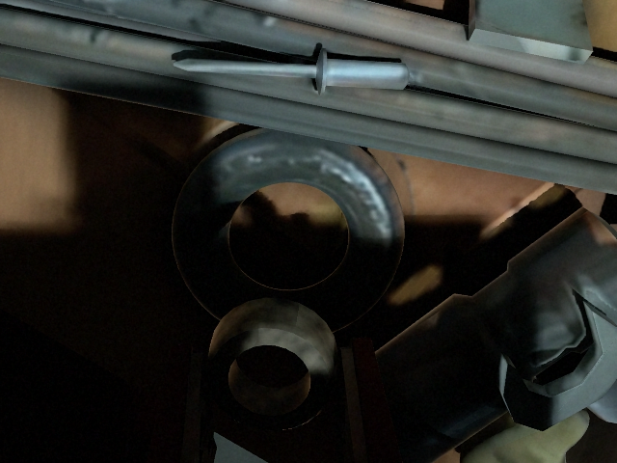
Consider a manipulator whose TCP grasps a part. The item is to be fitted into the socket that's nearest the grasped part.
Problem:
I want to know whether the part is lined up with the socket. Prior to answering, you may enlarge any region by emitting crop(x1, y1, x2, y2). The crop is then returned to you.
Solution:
crop(120, 80, 490, 450)
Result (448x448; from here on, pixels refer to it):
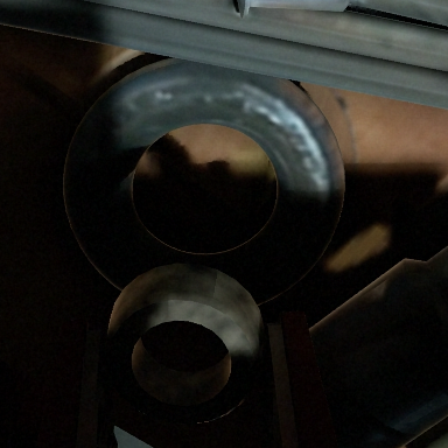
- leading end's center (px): [186, 332]
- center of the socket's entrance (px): [205, 202]
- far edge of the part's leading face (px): [187, 397]
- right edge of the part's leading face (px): [264, 334]
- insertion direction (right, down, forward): [-0.04, -0.39, 0.92]
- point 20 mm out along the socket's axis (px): [206, 253]
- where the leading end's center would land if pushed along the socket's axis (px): [188, 234]
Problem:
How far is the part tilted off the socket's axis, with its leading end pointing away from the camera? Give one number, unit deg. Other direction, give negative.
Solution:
1
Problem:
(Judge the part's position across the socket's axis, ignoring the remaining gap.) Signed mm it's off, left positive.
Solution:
3.1 mm
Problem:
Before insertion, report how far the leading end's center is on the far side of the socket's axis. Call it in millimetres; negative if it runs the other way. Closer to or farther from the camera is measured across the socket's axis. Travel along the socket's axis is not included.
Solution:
6.4
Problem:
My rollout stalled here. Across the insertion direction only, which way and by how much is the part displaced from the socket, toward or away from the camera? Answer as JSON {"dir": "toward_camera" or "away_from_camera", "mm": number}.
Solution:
{"dir": "away_from_camera", "mm": 6.4}
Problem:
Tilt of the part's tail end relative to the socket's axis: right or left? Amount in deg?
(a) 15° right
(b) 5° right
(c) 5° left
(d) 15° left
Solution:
c
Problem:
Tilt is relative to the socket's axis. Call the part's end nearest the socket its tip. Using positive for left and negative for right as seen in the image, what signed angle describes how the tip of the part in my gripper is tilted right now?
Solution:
-5°
